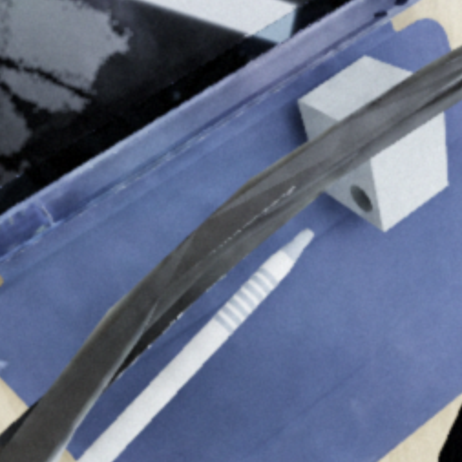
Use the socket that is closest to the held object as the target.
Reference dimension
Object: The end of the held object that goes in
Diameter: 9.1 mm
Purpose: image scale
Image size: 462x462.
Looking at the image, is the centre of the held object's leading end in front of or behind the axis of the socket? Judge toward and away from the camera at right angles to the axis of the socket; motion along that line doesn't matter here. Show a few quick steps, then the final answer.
Leading end at (311, 230), socket at (361, 198)
Gap along the axis ≈ 29.3 mm
Pushed straight in, it lands at (369, 189)
Its miss has a component of 12.6 px toward the viewer
Scale that way ≈ 1.05 px/mm
Offset = 12.6 / 1.05 = 12.0 mm
Answer: In front

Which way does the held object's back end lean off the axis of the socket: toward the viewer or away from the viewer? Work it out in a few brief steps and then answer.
If it were straight, the held object would be seen about 73° from end-on
It's seen about 71° from end-on
Its back end leans 73 - 71 = 2° toward the viewer, so its leading end points away from the viewer
Answer: Toward

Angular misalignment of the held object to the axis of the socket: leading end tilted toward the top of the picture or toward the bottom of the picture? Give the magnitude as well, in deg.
Up, 11°
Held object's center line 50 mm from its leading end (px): (222, 325)
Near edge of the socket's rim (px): (366, 194)
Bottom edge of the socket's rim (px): (370, 212)
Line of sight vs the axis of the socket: 66°
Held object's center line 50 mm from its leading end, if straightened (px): (205, 306)
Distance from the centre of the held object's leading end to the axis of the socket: 12.0 mm
